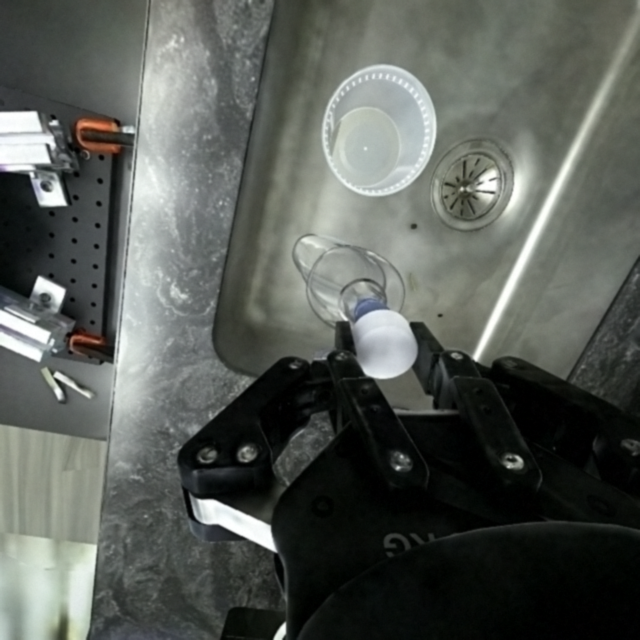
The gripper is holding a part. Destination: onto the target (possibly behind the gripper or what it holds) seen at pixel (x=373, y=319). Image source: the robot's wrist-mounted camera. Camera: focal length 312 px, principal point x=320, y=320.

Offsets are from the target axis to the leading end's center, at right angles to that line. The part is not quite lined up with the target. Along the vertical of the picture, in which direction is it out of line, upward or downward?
Downward
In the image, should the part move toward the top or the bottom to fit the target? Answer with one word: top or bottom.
top
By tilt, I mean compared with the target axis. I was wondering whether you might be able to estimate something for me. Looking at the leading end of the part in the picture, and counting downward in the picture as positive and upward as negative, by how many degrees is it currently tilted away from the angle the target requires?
-10°
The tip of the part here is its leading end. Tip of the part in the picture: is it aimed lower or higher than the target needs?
higher
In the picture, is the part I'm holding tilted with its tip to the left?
No
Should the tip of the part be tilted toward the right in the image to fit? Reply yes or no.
no
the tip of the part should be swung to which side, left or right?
left
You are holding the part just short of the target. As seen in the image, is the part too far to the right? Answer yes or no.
Yes
